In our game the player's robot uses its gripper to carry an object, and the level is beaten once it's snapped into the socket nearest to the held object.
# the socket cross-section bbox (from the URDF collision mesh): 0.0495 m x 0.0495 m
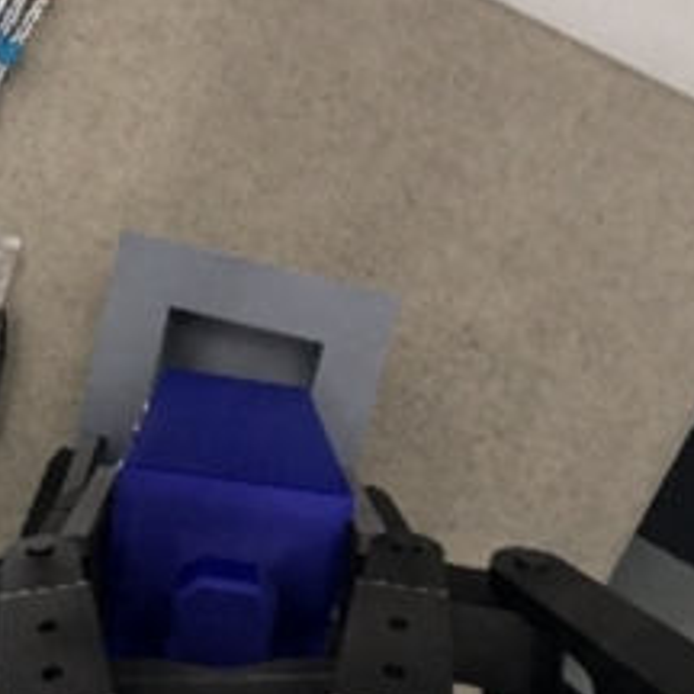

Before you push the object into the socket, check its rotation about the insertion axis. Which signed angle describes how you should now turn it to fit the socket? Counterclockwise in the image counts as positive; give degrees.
-5°
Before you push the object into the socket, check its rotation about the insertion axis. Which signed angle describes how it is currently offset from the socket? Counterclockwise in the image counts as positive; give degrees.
+5°
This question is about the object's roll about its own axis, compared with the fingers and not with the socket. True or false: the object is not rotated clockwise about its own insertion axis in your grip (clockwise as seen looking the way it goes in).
False
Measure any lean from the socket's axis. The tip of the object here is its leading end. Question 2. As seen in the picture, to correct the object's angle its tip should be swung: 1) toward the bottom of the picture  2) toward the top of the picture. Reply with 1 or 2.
1
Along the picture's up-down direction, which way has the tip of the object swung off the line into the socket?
Upward
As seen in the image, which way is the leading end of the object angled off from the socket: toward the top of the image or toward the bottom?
top
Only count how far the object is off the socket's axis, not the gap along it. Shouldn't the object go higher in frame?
Yes
